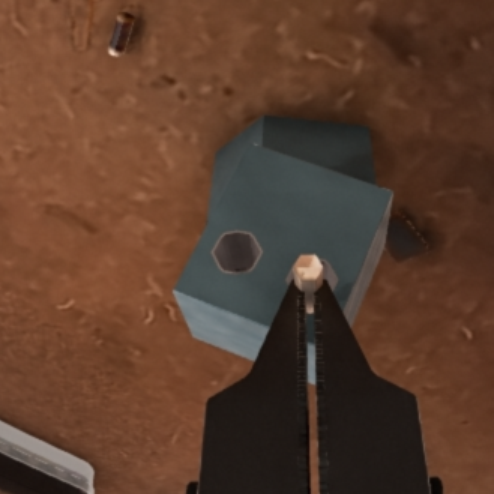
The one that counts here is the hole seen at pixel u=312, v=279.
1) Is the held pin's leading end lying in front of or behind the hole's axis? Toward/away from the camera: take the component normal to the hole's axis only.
in front

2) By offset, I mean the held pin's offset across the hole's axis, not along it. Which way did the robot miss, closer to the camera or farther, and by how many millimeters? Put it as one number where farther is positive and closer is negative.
-8 mm

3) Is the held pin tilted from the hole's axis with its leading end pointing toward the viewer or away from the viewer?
away

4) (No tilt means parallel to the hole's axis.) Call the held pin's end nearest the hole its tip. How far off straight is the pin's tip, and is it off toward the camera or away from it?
9°, away from the camera

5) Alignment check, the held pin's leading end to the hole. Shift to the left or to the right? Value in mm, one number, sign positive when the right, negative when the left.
+1
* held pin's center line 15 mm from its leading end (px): [309, 288]
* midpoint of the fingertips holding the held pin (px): [309, 276]
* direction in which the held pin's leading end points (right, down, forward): [-0.02, 0.22, 0.97]

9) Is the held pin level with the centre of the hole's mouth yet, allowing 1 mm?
no
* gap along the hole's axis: 5 mm
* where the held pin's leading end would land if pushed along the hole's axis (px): [310, 316]
